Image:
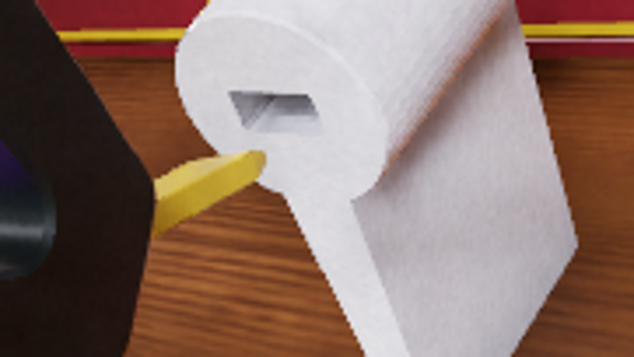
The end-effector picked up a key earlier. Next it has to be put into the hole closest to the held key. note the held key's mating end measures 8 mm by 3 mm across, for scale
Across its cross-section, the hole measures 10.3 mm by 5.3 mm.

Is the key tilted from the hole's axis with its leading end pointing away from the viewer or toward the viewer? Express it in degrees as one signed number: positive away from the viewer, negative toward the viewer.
17

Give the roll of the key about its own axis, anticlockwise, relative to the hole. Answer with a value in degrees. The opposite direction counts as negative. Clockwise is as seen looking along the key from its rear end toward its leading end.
12

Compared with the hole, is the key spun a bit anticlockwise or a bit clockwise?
anticlockwise

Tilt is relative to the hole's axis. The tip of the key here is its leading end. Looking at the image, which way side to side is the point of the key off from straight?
Right

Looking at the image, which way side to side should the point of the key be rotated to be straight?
Left

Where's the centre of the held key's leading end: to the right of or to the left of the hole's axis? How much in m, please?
right, 0.0002 m
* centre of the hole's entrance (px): (276, 113)
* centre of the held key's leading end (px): (242, 160)
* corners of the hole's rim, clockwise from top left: (226, 90), (310, 94), (327, 136), (245, 131)
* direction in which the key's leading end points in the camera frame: [0.67, -0.39, 0.63]
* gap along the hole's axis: 0.0068 m
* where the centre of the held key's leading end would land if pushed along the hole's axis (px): (277, 116)
